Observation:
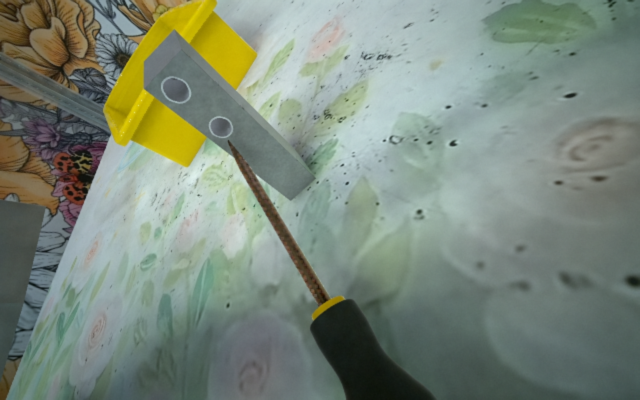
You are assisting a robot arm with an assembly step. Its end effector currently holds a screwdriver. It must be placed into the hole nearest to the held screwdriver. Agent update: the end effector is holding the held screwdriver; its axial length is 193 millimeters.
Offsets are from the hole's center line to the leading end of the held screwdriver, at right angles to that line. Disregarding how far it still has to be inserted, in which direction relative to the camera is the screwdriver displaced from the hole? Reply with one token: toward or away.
away

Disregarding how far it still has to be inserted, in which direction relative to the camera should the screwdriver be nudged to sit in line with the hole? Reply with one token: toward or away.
toward

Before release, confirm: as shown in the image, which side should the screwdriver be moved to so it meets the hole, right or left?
Left

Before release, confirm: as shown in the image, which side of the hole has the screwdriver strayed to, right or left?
Right

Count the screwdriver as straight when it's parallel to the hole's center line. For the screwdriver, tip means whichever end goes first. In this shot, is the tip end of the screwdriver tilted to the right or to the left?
It's tilted to the left.

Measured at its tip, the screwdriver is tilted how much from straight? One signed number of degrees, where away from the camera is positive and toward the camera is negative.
-11.2°
